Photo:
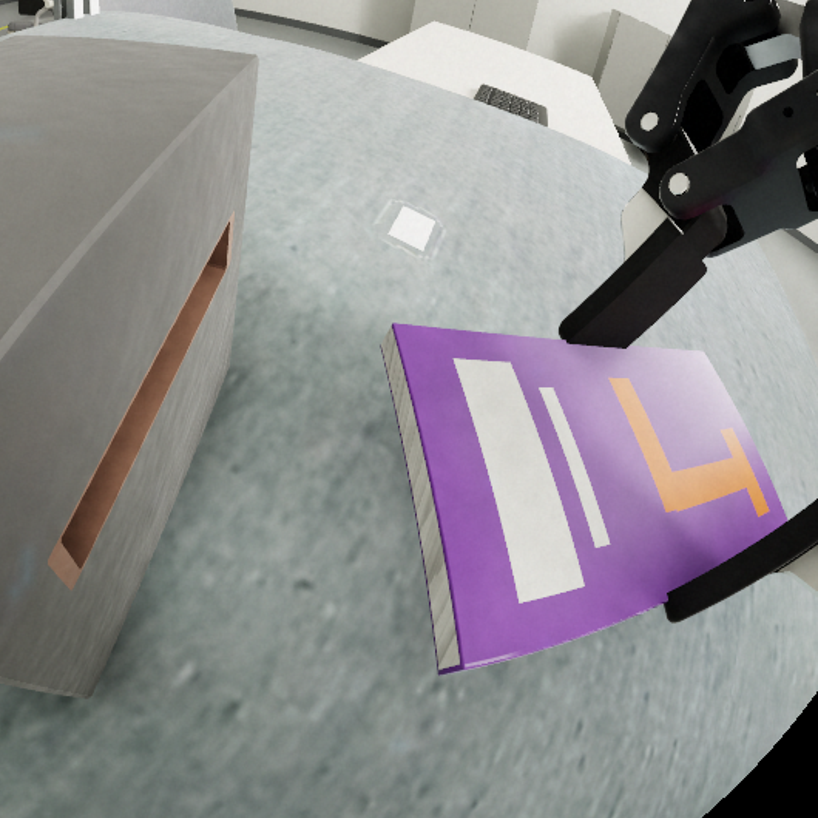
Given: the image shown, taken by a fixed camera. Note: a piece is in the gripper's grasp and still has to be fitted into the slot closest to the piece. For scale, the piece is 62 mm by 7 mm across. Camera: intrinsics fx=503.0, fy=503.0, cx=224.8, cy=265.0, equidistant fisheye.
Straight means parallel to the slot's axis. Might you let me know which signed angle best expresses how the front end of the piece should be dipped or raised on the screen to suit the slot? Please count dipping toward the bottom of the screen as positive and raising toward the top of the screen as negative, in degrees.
-10°
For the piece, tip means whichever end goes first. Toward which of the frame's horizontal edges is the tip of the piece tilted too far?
Toward the bottom edge
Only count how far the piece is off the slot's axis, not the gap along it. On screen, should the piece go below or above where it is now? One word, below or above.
above
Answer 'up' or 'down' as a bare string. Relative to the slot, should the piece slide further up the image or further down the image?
up
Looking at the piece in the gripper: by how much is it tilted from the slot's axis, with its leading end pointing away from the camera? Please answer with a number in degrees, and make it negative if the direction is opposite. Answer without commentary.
-14
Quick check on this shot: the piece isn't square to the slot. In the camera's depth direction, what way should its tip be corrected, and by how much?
Away from the camera, 14°
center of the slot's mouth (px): (166, 366)
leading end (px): (419, 479)
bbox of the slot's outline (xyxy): [60, 219, 230, 570]
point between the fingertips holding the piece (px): (612, 477)
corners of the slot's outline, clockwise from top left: (230, 219), (226, 269), (80, 570), (60, 540)
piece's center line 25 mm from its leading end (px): (537, 473)
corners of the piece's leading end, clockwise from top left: (392, 321), (463, 670), (436, 676), (379, 345)
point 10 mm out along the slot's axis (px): (226, 383)
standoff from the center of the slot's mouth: 43.4 mm
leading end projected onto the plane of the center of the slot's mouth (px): (154, 411)
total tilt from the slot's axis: 17°
